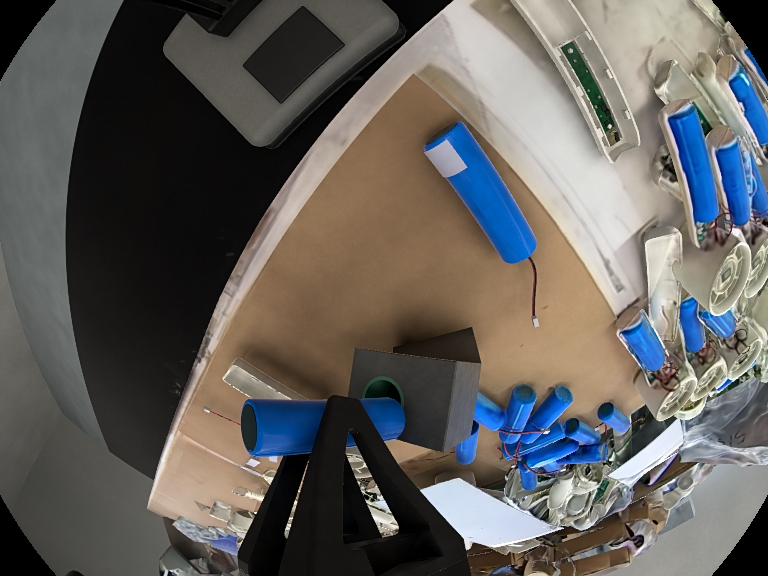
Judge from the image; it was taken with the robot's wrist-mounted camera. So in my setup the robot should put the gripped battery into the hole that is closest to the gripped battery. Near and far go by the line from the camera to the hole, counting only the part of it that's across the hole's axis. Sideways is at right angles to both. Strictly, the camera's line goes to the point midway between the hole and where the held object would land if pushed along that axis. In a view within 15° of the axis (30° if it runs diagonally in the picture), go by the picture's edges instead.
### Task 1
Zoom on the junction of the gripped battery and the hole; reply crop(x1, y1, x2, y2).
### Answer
crop(240, 290, 520, 570)
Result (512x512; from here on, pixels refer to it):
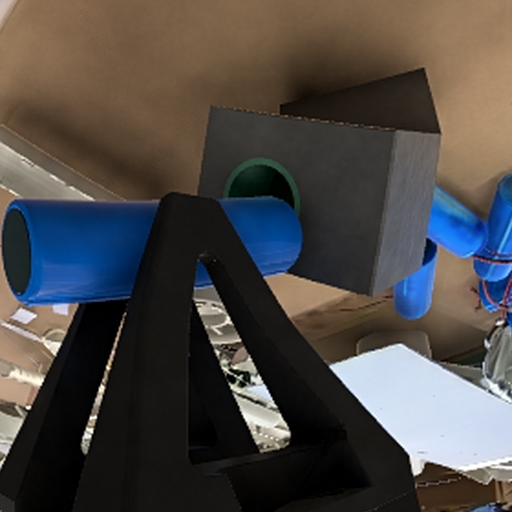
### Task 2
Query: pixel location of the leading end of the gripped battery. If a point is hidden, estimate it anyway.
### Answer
(275, 235)
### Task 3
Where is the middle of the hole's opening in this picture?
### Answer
(259, 204)
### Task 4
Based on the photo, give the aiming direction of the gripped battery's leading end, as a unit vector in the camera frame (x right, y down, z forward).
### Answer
[0.72, 0.21, 0.67]
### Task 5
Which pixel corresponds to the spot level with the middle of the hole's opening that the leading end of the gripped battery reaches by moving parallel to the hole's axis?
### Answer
(278, 234)
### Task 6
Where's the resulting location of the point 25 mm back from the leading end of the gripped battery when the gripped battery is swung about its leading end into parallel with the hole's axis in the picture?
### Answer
(219, 245)
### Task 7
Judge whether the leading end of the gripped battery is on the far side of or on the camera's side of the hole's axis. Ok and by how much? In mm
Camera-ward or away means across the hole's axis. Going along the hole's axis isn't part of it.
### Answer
4.9 mm to the camera's side
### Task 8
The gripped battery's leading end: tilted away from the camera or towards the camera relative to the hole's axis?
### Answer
towards
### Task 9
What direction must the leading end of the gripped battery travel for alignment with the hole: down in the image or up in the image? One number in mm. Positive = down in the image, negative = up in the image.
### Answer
-9.5
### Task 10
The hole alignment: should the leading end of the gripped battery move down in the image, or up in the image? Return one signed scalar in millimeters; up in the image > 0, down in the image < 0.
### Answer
9.5
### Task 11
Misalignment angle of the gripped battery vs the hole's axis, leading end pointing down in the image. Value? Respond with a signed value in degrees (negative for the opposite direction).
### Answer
1.8
